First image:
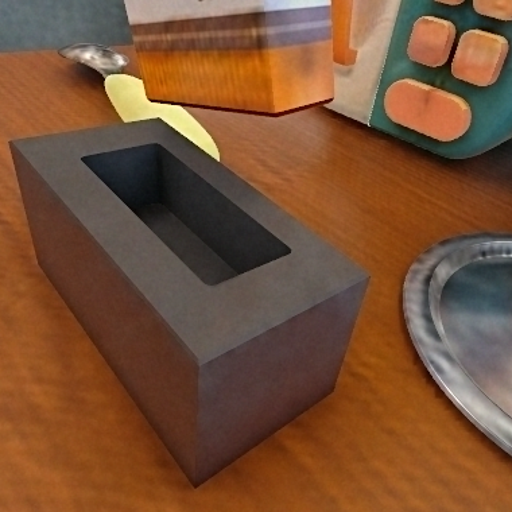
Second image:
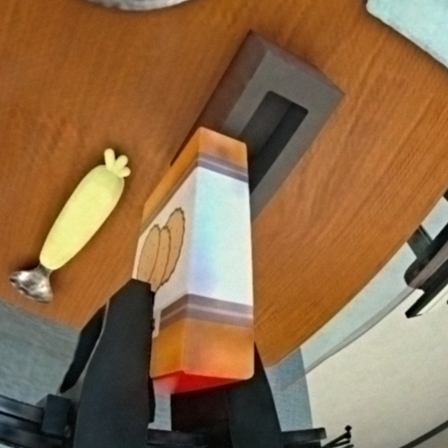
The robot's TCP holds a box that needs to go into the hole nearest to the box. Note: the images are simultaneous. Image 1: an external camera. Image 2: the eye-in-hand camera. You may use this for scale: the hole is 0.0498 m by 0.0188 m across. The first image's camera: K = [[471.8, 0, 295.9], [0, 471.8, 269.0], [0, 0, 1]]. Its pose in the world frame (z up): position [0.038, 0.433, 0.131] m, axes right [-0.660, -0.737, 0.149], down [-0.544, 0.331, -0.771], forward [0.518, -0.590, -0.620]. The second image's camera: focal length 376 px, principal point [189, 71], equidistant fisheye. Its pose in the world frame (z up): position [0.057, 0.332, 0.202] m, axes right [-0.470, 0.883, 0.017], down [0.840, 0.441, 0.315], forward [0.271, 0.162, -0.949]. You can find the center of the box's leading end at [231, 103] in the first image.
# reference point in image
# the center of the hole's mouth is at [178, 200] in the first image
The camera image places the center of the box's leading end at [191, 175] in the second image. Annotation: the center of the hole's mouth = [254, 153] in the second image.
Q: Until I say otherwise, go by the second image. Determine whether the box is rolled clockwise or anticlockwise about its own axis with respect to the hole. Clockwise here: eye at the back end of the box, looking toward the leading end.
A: Anticlockwise
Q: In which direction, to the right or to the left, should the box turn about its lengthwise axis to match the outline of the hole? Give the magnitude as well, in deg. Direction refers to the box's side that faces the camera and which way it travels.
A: Right, 2°
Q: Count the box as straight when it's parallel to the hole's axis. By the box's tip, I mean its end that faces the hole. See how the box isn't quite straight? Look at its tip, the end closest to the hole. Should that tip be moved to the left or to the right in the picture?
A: Left
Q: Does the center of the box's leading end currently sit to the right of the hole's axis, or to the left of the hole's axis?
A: Left
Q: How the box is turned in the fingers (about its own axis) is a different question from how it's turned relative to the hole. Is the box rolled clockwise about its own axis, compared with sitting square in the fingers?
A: No
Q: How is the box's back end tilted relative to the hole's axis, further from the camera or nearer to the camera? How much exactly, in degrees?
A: Further, 15°
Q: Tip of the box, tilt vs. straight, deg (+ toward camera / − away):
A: 15°
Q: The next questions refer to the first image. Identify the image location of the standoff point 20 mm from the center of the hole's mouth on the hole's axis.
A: [177, 101]
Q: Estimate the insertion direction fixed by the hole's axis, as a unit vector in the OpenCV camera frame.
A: [-0.15, 0.77, 0.62]
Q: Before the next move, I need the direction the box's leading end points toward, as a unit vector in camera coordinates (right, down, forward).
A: [0.08, 0.87, 0.48]
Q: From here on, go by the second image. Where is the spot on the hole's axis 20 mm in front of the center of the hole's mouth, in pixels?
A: [264, 183]
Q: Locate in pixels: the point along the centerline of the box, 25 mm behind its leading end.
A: [185, 236]
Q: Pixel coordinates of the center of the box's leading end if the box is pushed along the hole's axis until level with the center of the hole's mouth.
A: [190, 157]
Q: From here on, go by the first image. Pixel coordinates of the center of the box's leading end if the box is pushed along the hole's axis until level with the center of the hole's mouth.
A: [228, 154]
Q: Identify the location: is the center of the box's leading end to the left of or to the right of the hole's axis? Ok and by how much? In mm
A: Right, 10.4 mm
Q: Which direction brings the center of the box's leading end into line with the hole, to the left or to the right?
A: Left
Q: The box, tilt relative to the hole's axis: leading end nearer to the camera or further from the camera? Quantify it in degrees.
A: Nearer, 12°
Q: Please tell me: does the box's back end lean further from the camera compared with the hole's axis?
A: Yes
